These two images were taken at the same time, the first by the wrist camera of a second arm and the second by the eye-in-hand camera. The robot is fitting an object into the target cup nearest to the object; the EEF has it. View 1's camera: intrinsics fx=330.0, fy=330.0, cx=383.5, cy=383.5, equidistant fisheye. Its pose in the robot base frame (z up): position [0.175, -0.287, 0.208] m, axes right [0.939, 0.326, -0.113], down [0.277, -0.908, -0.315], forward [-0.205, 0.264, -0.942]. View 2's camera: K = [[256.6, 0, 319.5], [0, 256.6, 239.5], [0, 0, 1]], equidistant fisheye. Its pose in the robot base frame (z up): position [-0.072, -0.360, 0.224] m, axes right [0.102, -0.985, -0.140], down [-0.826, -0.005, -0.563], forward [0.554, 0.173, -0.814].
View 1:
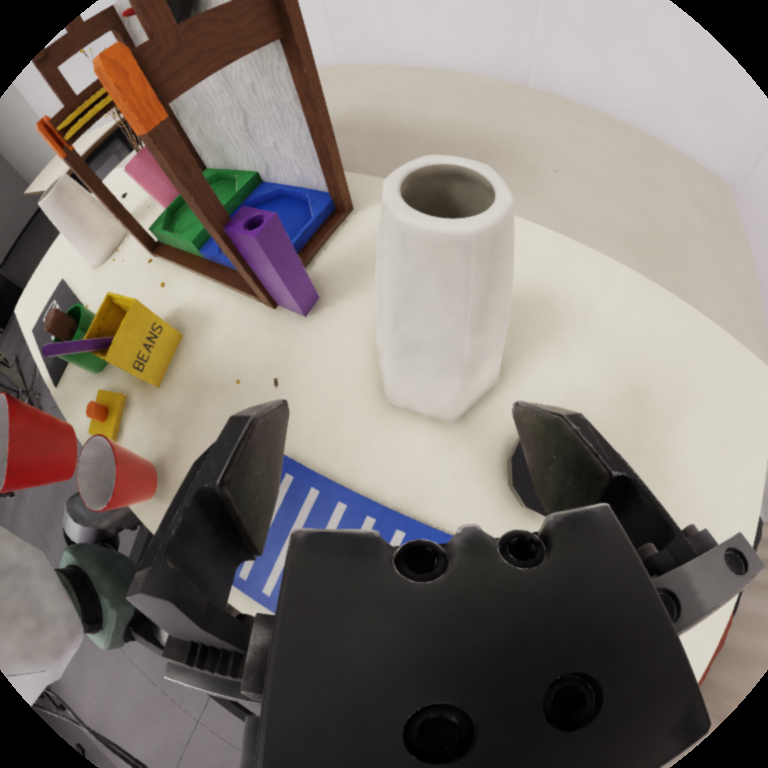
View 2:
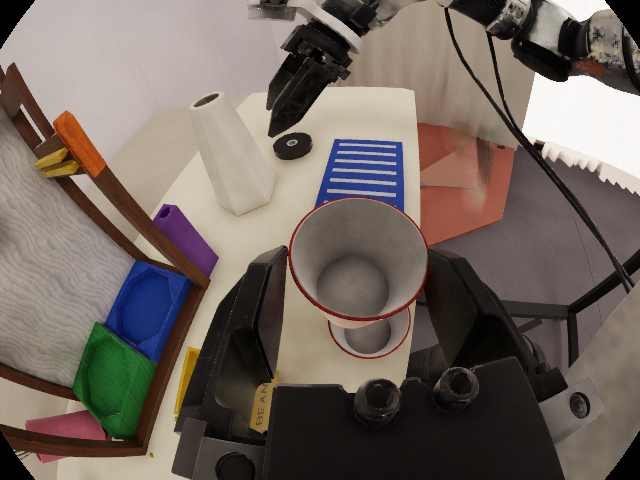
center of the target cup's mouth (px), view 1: (94, 472)
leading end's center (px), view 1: (66, 451)
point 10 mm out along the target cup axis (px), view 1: (83, 470)
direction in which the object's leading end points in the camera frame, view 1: [0.16, 0.22, 0.96]
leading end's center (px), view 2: (351, 297)
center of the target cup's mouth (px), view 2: (369, 317)
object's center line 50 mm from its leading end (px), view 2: (361, 249)
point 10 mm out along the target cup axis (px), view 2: (370, 313)
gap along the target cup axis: 30 mm
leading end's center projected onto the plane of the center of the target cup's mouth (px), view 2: (352, 314)
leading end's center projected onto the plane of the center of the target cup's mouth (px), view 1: (100, 459)
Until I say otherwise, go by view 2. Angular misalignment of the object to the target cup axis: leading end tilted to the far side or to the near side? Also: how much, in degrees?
far side, 1.0°
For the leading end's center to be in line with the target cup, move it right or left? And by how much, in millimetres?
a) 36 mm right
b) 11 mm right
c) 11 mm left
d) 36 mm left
b
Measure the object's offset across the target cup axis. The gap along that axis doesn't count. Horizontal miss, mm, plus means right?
-11 mm
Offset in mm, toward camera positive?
-3 mm
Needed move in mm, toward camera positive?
3 mm
